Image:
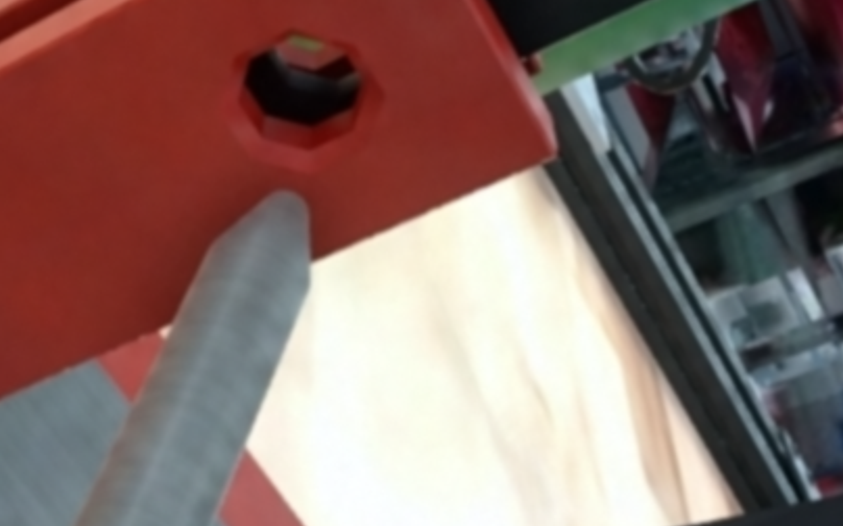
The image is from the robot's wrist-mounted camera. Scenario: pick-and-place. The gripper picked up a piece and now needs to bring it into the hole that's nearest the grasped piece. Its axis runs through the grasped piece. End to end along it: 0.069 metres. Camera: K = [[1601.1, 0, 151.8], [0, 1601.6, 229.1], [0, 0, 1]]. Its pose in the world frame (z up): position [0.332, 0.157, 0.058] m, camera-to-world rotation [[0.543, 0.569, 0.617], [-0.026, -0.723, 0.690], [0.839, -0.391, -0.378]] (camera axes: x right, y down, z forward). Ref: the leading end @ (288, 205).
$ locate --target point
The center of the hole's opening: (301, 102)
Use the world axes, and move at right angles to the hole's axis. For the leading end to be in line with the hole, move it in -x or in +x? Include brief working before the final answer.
Move right ≈ 0.3 mm, along [0.53, -0.14, 0.83]
Move away from the camera ≈ -2.3 mm, along [0.81, -0.21, -0.55]
x: 0.3 × 0.53 + -2.3 × 0.81 = -1.7 mm
So: -x
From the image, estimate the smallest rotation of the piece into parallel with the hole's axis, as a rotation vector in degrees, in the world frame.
[-15, 4, 1]
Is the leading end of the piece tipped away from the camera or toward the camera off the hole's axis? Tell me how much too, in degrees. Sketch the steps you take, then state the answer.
Leading end at (288, 205)
20 mm back along its center line: (175, 455)
If it were straight, that would be at (269, 431)
The difference has a component of 42.4 px away from the camera
At about 15.57 px/mm, that's 42.4 / 15.57 = 2.7 mm
Its tail end leans asin(2.7 / 20) = 8° that way, so its leading end points toward the camera
So: Toward, 8°
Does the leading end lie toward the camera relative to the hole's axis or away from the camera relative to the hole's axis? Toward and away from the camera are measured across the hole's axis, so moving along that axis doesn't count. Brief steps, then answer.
Leading end at (288, 205), hole at (301, 102)
Gap along the axis ≈ 8.2 mm
Pushed straight in, it lands at (294, 134)
Its miss has a component of 31.7 px away from the camera
Scale that way ≈ 14.07 px/mm
Offset = 31.7 / 14.07 = 2.3 mm
So: Away
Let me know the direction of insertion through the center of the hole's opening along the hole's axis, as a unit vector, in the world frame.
[0.26, 0.97, 0.00]
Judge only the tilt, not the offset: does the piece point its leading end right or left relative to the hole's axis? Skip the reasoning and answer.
Right
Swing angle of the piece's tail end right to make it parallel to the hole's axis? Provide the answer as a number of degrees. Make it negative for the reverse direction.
13
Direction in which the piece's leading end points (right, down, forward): [0.34, -0.63, 0.70]
